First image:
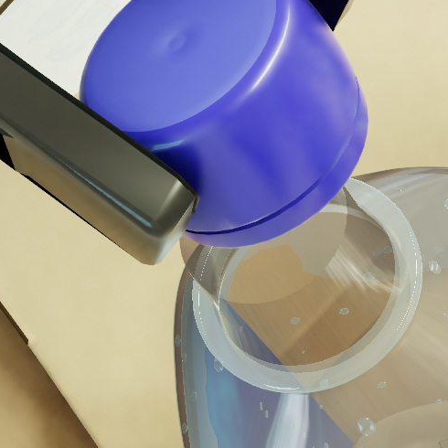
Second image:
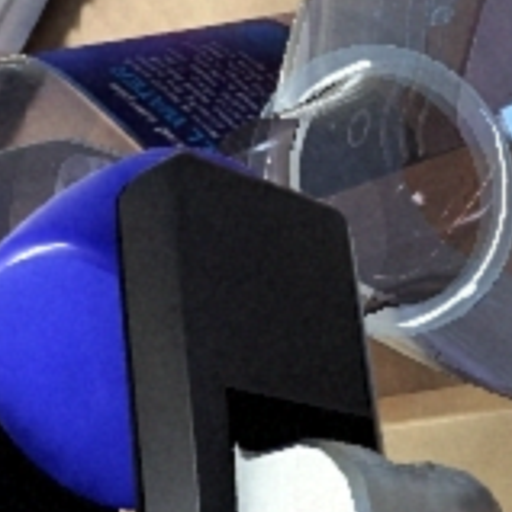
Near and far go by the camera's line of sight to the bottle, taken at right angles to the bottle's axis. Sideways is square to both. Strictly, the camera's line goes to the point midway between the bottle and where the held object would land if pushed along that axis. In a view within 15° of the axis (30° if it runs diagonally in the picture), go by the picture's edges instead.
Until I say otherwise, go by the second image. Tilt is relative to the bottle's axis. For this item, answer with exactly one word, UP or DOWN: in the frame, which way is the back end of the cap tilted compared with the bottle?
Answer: DOWN

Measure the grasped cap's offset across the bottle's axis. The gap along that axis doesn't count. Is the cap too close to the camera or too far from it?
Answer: Too far

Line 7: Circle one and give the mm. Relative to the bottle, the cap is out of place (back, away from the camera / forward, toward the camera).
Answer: Back, away from the camera, 6.0 mm

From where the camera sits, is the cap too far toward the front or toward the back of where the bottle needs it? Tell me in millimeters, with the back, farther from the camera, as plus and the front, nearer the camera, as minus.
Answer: +6.0 mm

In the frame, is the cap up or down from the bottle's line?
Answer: It's down from the line in the frame.

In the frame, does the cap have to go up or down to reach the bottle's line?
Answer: It has to go up in the frame.

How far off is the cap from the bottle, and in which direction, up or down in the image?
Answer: 1.9 mm down
